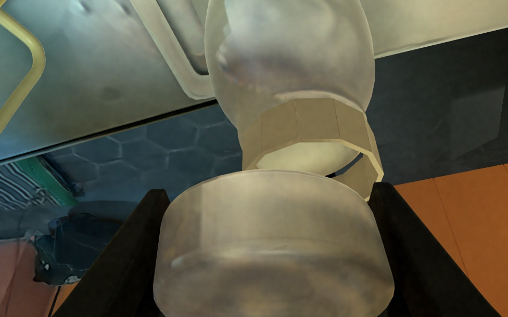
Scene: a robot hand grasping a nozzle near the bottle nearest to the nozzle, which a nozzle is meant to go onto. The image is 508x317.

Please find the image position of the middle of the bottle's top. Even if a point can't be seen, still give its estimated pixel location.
[311, 184]
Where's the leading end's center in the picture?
[267, 228]
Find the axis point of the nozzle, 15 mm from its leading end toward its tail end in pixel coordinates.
[267, 298]
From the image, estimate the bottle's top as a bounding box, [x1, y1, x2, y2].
[241, 138, 382, 220]
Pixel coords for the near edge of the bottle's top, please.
[311, 137]
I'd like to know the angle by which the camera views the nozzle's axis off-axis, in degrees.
59.8°
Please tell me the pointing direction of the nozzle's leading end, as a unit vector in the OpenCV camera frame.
[0.02, -0.75, 0.66]
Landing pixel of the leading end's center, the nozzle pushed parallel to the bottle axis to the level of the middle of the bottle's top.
[266, 149]
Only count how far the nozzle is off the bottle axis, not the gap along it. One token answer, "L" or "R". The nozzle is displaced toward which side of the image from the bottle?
L
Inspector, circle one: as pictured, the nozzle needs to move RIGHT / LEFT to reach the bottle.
Right
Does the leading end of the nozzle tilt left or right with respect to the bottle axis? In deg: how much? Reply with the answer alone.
Right, 0.7°
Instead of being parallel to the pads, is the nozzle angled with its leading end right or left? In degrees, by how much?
Right, 0.7°
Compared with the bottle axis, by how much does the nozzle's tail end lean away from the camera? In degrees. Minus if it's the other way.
-0.7
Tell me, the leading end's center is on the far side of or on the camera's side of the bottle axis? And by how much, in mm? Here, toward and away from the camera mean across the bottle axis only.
Camera's side, 16.3 mm
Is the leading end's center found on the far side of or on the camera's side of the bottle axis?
Camera's side
